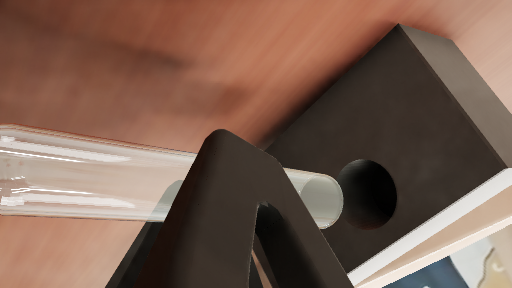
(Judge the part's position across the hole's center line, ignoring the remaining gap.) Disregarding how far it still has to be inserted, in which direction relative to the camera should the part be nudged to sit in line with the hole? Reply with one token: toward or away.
toward
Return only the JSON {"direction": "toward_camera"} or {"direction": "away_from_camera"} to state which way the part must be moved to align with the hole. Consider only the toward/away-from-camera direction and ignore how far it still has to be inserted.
{"direction": "toward_camera"}
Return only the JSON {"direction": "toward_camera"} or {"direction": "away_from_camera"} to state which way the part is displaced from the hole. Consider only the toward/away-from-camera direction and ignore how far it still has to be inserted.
{"direction": "away_from_camera"}
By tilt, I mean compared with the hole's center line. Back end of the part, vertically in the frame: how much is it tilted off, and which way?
9°, up
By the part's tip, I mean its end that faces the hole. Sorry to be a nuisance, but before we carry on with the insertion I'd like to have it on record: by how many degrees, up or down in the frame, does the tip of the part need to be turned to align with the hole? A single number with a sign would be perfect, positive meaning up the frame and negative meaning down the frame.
+9°
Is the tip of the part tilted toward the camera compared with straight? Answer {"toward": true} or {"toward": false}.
{"toward": false}
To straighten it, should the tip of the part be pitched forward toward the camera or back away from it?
The tip should be pitched forward toward the camera.
